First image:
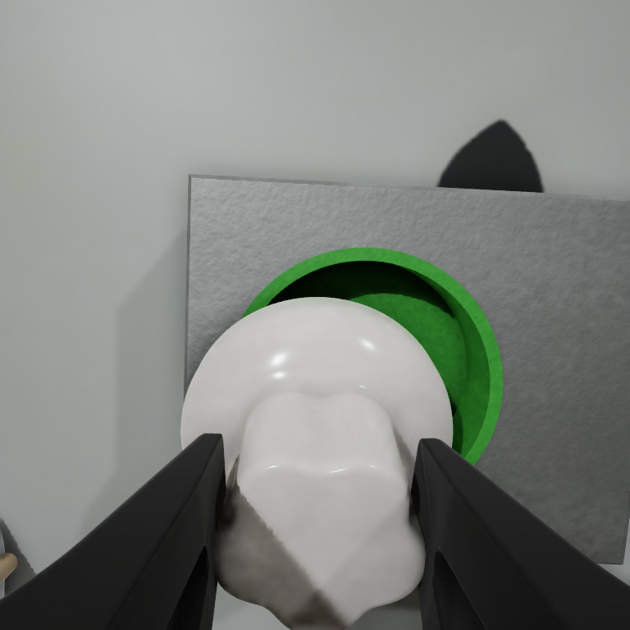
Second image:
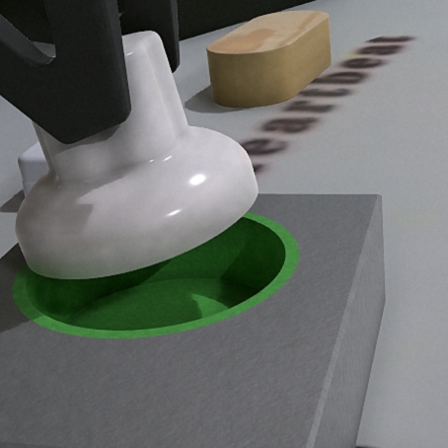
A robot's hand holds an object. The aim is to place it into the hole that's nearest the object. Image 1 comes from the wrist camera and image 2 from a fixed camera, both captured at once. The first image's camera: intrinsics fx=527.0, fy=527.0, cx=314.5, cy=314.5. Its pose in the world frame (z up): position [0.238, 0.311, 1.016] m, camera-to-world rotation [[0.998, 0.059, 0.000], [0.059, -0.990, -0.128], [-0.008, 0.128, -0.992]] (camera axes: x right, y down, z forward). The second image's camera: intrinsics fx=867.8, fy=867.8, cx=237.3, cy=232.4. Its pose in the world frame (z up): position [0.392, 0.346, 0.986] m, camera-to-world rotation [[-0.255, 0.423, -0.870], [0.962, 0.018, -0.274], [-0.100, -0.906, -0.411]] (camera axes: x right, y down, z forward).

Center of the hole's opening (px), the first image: [363, 387]
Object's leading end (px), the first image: [316, 419]
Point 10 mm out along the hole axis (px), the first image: [367, 402]
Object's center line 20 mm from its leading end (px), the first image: [318, 479]
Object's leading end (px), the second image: [142, 221]
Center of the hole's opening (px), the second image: [156, 262]
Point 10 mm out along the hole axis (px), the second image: [149, 217]
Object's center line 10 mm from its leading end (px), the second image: [127, 177]
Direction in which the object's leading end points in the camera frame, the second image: [0.26, 0.89, 0.38]
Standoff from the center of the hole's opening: 4.9 mm
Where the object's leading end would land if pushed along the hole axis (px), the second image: [146, 242]
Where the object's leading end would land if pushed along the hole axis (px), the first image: [316, 411]
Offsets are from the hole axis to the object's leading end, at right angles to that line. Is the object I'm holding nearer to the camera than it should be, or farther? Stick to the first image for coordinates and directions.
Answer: It's farther than it should be.
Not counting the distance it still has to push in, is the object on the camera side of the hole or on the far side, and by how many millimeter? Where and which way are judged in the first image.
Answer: On the far side, 3.7 mm.
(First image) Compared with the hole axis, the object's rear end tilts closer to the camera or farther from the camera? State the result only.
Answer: Farther
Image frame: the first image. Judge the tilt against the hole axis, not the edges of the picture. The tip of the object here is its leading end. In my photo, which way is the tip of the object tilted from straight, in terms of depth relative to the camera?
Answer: Toward the camera
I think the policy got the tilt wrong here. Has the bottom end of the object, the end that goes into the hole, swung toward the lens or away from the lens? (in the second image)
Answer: toward
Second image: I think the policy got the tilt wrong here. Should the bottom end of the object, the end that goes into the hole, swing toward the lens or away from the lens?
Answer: away
